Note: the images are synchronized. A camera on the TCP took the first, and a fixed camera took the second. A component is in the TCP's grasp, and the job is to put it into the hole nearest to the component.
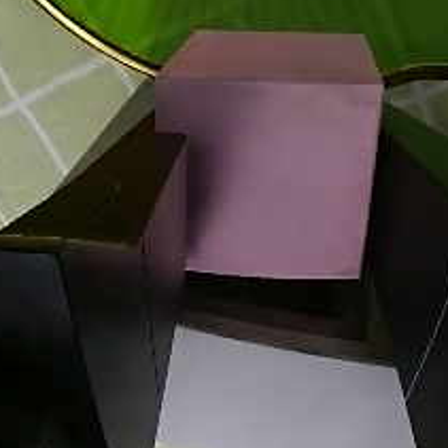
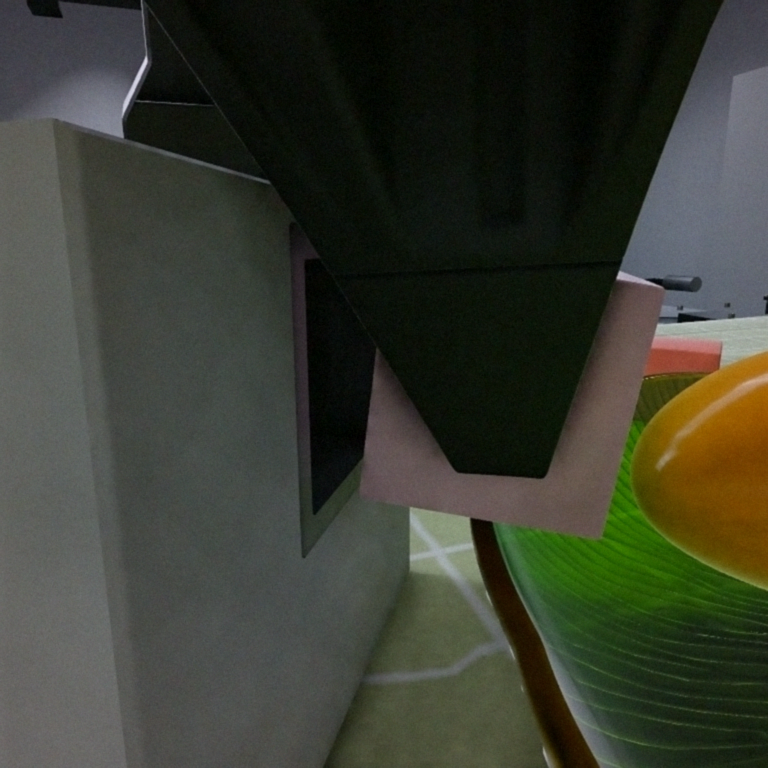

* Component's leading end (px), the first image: (269, 226)
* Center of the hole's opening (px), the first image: (264, 240)
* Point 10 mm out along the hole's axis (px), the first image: (272, 200)
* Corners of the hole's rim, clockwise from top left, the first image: (202, 175), (353, 203), (344, 321), (152, 281)
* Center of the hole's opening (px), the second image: (349, 370)
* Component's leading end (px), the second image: (384, 353)
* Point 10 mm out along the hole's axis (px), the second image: (409, 373)
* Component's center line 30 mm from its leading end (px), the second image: (577, 383)
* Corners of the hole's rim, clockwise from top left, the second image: (303, 256), (377, 258), (379, 443), (312, 516)
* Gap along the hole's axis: 6 mm
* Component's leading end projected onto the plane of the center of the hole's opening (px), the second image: (348, 352)
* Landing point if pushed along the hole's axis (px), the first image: (264, 250)

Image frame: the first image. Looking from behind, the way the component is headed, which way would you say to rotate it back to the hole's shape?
Clockwise.

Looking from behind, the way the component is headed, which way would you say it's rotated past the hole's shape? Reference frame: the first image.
Counterclockwise.

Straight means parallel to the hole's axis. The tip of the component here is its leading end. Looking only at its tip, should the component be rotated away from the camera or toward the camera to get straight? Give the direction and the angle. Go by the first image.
Away from the camera, 8°

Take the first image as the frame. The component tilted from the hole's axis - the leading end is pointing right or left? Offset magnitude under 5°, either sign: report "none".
Right

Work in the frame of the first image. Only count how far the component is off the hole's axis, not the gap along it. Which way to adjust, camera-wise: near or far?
Far.

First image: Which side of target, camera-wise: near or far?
Near.

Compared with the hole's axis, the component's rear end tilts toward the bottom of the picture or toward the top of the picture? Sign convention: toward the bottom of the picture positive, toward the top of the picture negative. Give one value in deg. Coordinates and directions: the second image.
6

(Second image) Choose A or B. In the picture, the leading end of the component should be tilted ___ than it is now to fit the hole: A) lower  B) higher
A
